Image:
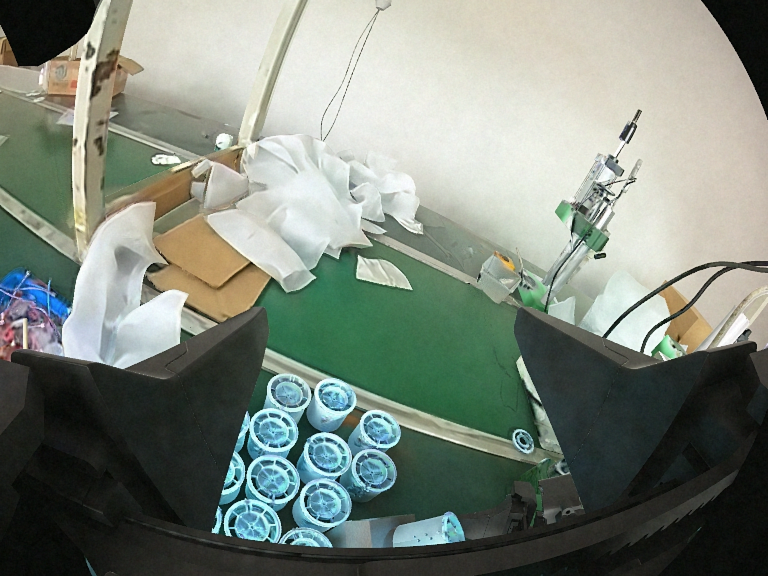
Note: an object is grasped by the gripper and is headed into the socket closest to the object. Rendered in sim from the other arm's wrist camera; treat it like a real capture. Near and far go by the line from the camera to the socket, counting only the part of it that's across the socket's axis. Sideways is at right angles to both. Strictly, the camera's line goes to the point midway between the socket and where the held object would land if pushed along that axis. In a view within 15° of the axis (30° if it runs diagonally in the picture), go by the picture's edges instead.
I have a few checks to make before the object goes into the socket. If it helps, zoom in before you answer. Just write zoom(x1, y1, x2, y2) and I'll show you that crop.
zoom(350, 466, 460, 576)
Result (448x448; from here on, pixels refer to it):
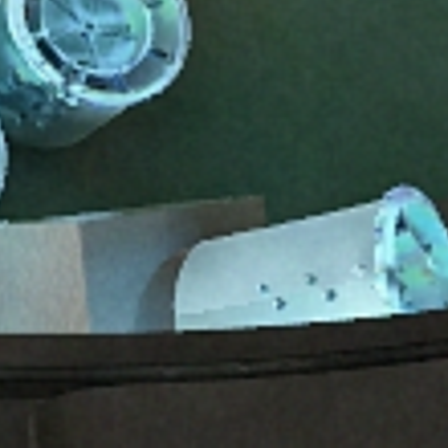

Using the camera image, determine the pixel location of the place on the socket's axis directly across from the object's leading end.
(213, 348)

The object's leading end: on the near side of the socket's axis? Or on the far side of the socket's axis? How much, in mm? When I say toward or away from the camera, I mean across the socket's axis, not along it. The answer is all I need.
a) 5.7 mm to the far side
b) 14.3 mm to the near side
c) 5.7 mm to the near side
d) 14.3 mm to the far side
a

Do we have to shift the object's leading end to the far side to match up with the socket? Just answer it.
no

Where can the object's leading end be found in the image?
(225, 332)

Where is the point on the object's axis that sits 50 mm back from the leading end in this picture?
(414, 294)

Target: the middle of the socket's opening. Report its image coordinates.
(196, 348)

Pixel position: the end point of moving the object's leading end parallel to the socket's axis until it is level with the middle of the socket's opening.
(209, 333)

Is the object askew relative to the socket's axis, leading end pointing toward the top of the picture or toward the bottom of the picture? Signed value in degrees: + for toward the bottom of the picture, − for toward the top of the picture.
+7

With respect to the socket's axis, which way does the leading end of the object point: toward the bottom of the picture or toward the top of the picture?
down

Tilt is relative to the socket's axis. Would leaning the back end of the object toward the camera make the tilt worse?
No

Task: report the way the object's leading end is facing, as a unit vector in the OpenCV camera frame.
[-0.85, 0.45, 0.27]
